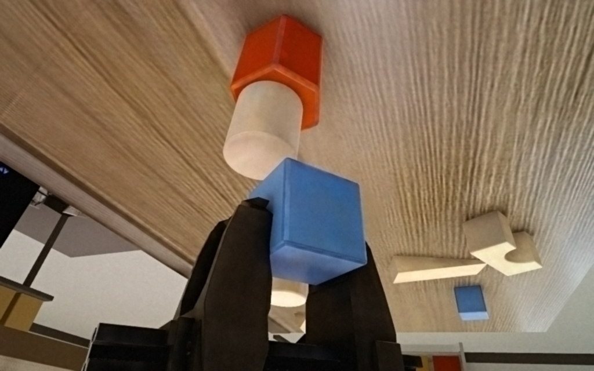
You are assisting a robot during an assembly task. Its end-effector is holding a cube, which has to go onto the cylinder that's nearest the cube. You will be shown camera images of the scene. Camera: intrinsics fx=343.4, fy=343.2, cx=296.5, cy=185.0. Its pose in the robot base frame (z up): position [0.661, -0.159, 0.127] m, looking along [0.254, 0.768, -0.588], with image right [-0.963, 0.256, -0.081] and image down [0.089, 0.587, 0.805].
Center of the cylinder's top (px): (259, 158)
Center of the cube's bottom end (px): (302, 188)
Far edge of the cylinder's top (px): (258, 180)
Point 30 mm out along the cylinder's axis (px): (246, 226)
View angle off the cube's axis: 58°
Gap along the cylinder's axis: 15.3 mm
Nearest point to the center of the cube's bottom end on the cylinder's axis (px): (253, 190)
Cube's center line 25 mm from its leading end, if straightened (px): (296, 254)
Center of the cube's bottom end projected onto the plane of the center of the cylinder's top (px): (305, 156)
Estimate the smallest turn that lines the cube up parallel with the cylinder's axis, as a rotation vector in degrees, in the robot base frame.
[5, 3, 0]
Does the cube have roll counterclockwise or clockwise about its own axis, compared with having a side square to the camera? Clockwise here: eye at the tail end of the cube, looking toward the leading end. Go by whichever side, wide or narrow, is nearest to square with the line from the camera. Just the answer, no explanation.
Clockwise
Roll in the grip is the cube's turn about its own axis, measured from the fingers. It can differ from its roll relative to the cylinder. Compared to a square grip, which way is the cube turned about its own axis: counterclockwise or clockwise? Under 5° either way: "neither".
neither
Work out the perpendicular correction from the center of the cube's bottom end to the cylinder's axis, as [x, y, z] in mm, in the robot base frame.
[18.1, -1.4, 0.0]
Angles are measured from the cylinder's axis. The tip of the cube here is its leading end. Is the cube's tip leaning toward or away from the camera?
It's leaning toward the camera.
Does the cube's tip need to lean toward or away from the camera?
It needs to lean away from the camera.
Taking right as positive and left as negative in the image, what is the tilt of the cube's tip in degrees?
-5°
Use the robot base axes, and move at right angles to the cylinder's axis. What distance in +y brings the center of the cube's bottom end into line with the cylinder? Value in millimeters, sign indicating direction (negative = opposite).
-1.4
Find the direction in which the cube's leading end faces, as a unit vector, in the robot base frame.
[0.05, -0.09, -0.99]
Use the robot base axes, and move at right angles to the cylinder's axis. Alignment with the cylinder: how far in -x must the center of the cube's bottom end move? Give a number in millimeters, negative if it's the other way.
-18.1
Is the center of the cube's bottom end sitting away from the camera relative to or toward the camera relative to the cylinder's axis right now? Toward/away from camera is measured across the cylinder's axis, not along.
Toward
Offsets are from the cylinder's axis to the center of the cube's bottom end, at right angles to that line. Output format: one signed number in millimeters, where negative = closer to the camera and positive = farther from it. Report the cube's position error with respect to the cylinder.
-5.5
